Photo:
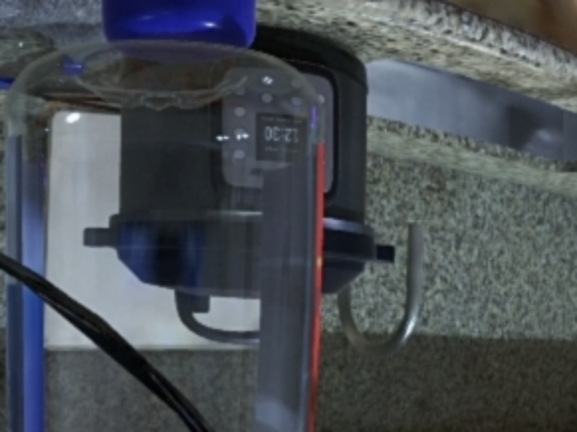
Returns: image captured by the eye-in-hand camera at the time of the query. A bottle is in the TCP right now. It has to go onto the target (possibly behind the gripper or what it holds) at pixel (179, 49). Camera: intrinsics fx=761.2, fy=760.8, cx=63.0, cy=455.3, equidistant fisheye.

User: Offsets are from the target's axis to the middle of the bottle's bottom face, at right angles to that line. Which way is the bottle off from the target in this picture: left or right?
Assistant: left
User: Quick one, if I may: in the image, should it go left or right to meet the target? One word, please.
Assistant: right
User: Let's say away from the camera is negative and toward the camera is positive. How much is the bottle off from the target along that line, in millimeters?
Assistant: -6 mm
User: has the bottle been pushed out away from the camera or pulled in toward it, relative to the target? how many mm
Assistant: pushed out away from the camera, 6 mm
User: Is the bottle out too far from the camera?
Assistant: Yes
